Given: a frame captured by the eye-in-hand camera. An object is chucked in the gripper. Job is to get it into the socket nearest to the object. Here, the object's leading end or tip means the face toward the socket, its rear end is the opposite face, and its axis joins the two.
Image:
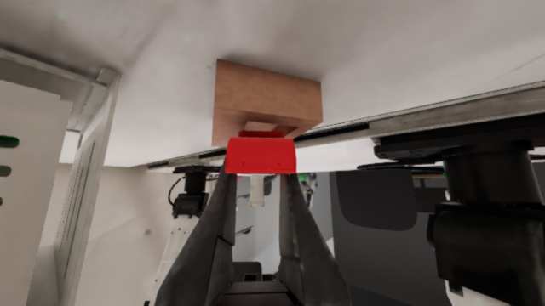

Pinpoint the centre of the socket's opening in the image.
(261,137)
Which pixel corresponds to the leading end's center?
(261,136)
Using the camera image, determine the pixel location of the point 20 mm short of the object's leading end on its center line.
(261,167)
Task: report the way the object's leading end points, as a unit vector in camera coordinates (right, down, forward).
[0.00, -0.99, 0.13]
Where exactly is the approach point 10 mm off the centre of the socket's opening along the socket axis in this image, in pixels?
(261,149)
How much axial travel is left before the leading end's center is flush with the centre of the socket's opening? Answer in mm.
7 mm
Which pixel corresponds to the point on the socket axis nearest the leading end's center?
(261,145)
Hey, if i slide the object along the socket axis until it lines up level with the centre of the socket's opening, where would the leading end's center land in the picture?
(261,125)
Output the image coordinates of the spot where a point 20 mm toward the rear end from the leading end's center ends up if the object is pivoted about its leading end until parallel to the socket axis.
(261,167)
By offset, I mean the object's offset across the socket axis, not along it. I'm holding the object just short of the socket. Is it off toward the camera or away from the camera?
It's off toward the camera.
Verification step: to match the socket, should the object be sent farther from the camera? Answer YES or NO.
YES
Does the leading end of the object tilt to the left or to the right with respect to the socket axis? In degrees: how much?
0 degrees
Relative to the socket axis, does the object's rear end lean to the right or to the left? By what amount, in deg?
0 degrees
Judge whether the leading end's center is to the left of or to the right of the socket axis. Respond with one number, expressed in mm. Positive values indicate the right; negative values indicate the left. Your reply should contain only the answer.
0
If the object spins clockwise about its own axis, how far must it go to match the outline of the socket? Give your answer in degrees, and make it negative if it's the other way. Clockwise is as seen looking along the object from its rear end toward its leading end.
16
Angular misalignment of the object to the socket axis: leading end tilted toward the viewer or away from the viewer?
toward
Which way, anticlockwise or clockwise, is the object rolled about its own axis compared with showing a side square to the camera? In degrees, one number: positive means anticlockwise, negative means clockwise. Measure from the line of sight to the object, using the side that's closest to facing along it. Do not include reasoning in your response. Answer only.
0
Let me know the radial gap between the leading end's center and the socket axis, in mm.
28 mm
